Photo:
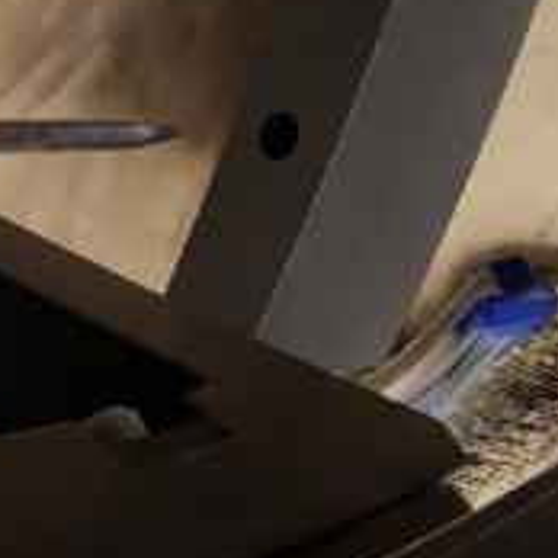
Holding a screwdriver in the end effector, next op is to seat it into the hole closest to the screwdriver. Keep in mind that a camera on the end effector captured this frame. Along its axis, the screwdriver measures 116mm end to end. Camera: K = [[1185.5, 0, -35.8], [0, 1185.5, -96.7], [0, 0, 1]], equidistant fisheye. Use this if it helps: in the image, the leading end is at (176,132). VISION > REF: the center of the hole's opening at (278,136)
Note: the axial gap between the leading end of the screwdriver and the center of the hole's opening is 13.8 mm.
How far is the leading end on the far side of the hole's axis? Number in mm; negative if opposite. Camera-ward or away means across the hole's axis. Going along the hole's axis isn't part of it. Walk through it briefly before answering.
Leading end at (176,132), hole at (278,136)
Gap along the axis ≈ 13.8 mm
Pushed straight in, it lands at (240,138)
Its miss has a component of 37.9 px away from the camera
Scale that way ≈ 5.19 px/mm
Offset = 37.9 / 5.19 = 7.3 mm
Final answer: +7.3
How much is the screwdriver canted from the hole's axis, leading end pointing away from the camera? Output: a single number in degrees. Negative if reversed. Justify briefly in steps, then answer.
If it were straight, the screwdriver would be seen about 44° from end-on
It's seen about 42° from end-on
Its rear end leans 44 - 42 = 2° toward the camera, so its leading end points away from the camera
Final answer: +2
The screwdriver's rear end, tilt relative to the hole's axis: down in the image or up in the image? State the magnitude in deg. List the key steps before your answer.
Leading end at (176,132)
20 mm back along its center line: (73,135)
If it were straight, that would be at (70,122)
The difference has a component of 12.7 px down in the image
At about 7.7 px/mm, that's 12.7 / 7.7 = 1.6 mm
Its rear end leans asin(1.6 / 20) = 5° that way, so its leading end points up in the image
Final answer: down, 5 degrees
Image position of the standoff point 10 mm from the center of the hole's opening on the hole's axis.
(233,132)
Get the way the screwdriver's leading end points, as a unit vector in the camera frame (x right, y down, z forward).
[0.79, 0.11, 0.60]
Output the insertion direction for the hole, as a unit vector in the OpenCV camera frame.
[0.81, 0.19, 0.56]
